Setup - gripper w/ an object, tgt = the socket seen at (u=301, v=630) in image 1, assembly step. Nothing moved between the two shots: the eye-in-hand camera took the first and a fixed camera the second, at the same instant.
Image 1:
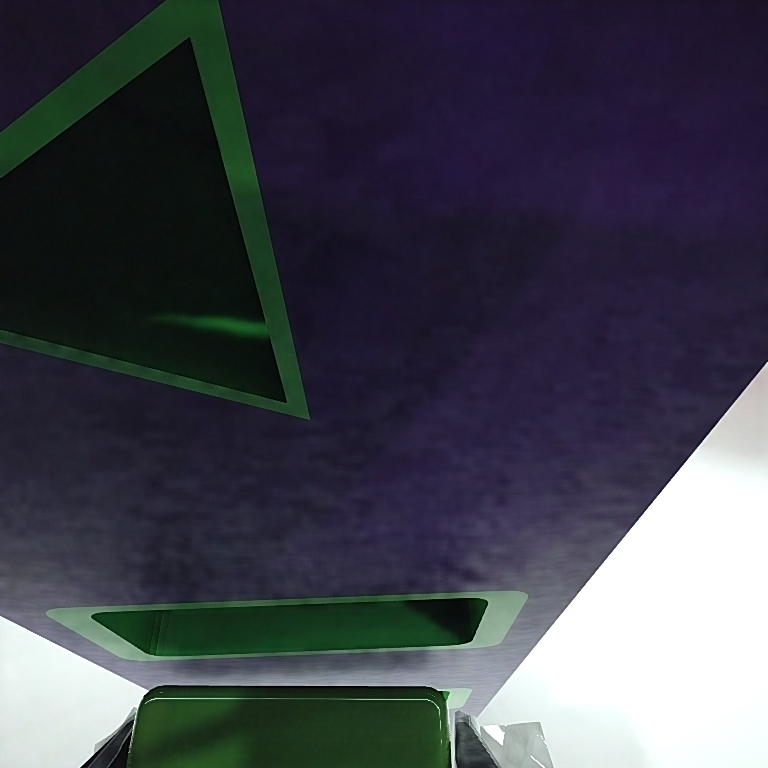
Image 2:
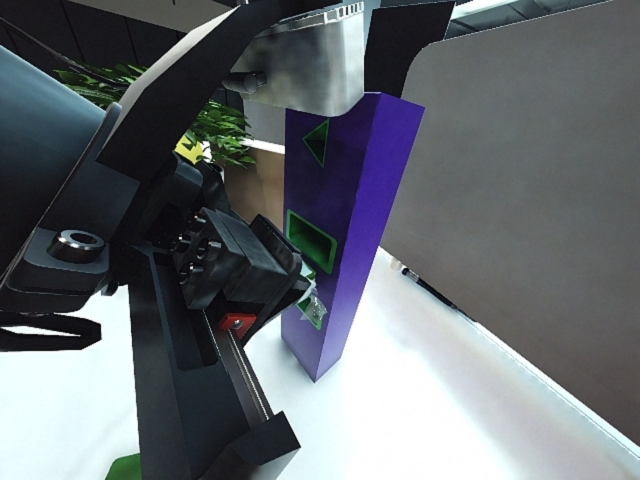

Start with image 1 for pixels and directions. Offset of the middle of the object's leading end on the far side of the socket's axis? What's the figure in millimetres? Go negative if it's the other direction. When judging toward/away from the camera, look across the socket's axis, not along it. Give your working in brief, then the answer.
Image 1: leading end at [300, 693], socket at [301, 630]
Image 2: leading end at [298, 264], socket at [307, 239]
Let g be the gap along the axis, d the offset away from image 1's camera, and s the offset to the right in image 1
s ≈ 0.3 mm
In image 1 it looks 9.1 mm out along the axis: 0.97 g + 0.23 d = 9.1
In image 2 it looks 16.1 mm across the axis (down is positive): 0.67 d + 0.74 s = 16.1
Solving: g = 3.8 mm, d = 23.7 mm
=> 23.7
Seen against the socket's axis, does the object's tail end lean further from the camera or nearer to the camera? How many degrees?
further, 2 degrees
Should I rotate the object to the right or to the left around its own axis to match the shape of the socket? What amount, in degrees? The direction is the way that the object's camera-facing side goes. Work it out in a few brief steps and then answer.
Across its leading end, its midline runs from [161, 693] to [437, 694]
Matched to the socket, that would run from [163, 694] to [437, 693]
So it's rolled about 3° to the right
=> left, 3 degrees
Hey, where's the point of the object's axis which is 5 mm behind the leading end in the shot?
[297, 730]
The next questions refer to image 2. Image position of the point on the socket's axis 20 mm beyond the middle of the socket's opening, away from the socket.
[283, 248]
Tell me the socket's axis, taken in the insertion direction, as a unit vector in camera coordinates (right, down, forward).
[0.74, -0.28, 0.61]
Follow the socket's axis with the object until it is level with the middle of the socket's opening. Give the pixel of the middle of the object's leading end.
[302, 263]
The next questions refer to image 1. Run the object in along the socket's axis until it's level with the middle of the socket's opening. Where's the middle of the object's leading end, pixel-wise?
[301, 667]
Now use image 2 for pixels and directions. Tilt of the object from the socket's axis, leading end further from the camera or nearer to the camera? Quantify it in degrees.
nearer, 2 degrees
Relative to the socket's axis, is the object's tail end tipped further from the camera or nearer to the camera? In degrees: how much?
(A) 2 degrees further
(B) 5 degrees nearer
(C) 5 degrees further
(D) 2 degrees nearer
A
